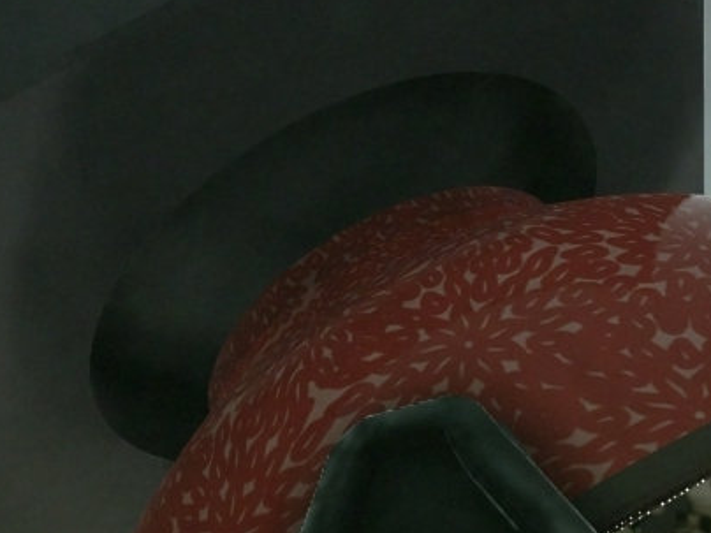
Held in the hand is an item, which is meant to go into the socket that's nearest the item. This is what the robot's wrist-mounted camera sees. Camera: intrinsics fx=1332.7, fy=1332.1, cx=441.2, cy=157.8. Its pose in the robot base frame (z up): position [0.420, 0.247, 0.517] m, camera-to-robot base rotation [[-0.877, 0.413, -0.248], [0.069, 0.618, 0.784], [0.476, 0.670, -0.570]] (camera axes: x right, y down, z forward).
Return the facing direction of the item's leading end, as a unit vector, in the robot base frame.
[0.00, 0.01, -1.00]
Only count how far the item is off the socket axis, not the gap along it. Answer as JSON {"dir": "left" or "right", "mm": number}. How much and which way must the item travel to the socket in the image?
{"dir": "left", "mm": 0.6}
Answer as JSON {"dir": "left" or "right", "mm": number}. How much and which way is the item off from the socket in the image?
{"dir": "right", "mm": 0.6}
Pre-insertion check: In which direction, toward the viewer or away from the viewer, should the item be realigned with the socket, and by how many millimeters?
Toward the viewer, 4.3 mm
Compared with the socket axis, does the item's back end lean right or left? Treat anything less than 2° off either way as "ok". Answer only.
ok
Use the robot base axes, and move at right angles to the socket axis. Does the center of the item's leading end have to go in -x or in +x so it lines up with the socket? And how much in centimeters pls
0.14 cm +x
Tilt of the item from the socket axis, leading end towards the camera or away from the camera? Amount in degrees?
1° away
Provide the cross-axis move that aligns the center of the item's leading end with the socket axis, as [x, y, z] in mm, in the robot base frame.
[1.4, -4.1, 0.0]
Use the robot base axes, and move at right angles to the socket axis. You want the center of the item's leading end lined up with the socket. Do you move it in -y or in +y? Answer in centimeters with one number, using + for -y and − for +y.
0.41
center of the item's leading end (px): (393, 328)
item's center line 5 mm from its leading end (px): (410, 357)
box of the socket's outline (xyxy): [91, 73, 595, 463]
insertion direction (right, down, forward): [-0.48, -0.67, 0.57]
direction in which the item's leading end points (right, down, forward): [-0.47, -0.66, 0.58]
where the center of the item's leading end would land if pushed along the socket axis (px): (374, 298)
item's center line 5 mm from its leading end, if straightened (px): (410, 357)
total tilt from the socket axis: 1°
